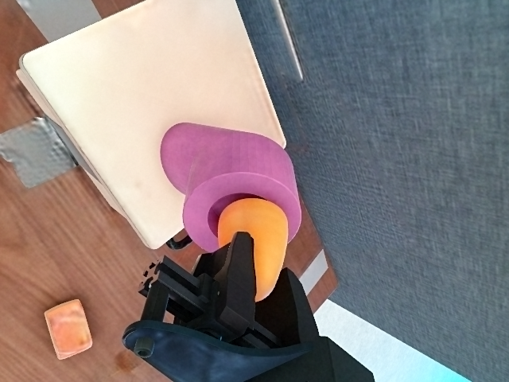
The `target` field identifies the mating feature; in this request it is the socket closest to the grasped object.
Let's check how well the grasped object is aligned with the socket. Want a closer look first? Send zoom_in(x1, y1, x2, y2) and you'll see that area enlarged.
zoom_in(180, 140, 330, 290)
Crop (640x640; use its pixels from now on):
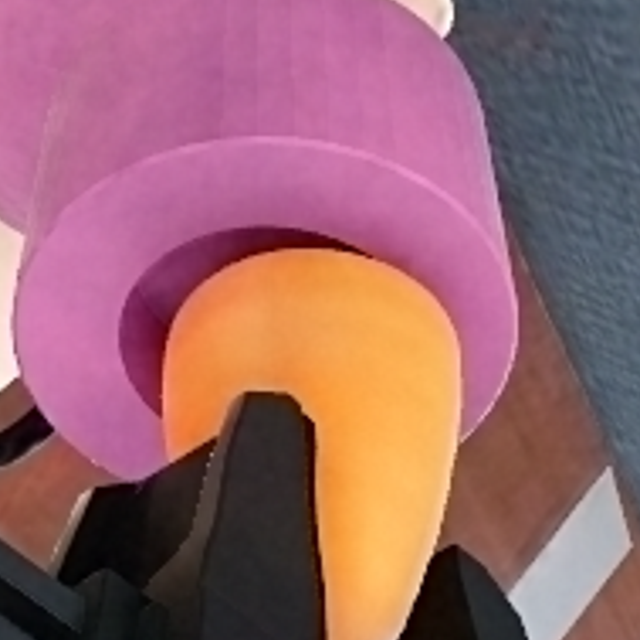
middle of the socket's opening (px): [266, 345]
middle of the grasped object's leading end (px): [310, 364]
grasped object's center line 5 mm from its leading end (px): [310, 391]
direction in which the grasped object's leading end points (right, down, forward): [0.00, -0.58, 0.81]
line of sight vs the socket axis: 43°
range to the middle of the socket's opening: 19.8 cm
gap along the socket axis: 3.5 mm
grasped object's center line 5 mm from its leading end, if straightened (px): [311, 393]
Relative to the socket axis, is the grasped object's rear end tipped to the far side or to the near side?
near side
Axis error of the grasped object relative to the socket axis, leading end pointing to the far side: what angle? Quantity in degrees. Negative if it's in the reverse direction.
3
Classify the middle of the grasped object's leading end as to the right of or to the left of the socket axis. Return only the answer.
right
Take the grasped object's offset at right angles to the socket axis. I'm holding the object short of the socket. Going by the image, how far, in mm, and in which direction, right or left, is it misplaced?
5.4 mm, right
